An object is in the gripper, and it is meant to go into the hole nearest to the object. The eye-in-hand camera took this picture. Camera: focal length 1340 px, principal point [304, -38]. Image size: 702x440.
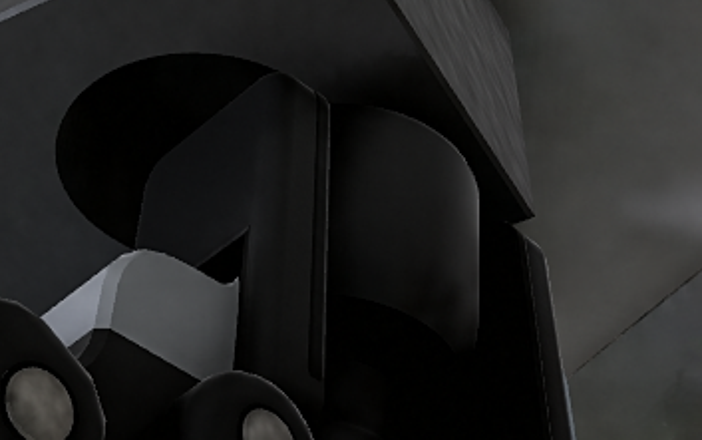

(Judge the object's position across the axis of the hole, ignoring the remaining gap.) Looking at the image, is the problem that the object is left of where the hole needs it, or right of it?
It's right of it.
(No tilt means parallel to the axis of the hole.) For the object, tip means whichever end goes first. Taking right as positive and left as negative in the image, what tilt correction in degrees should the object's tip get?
-4°
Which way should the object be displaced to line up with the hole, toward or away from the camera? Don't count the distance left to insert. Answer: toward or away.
away
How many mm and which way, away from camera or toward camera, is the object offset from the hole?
1.3 mm toward the camera.
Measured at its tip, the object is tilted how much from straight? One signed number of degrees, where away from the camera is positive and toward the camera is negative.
-5°
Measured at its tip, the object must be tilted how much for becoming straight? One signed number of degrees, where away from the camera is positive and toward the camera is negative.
+5°
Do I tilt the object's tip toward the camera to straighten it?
No.
